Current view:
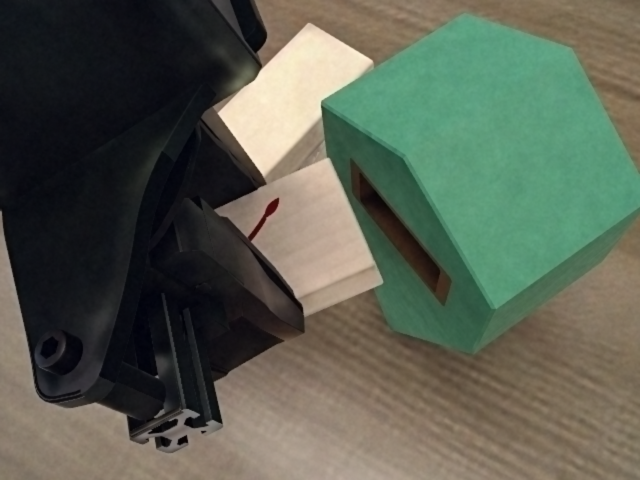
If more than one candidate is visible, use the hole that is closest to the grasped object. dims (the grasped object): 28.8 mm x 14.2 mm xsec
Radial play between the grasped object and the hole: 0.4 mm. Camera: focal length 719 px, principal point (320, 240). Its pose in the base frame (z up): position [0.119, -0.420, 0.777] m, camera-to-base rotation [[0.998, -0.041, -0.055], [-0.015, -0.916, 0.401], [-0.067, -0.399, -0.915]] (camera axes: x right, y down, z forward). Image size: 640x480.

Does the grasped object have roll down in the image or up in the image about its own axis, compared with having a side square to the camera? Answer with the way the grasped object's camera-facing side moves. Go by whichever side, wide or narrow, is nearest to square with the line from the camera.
Up
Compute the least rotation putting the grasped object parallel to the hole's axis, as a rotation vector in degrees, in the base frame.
[-5, 8, 14]
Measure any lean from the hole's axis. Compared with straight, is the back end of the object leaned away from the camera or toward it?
Away from the camera
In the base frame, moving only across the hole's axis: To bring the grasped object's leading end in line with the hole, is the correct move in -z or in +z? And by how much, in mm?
-z, 2.1 mm
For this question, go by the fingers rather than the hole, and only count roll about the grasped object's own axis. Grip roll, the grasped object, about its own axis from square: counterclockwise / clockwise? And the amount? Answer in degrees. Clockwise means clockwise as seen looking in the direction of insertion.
Clockwise, 11.2°
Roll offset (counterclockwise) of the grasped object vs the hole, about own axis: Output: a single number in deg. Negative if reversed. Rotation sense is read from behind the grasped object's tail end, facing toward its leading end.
+2.3
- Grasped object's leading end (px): (356, 219)
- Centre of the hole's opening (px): (397, 232)
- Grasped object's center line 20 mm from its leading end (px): (276, 254)
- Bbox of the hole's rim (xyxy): [359, 170, 440, 293]
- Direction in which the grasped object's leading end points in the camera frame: [0.91, -0.40, -0.07]
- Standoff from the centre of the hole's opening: 6.2 mm
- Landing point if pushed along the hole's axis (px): (378, 205)
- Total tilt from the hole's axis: 17.1°
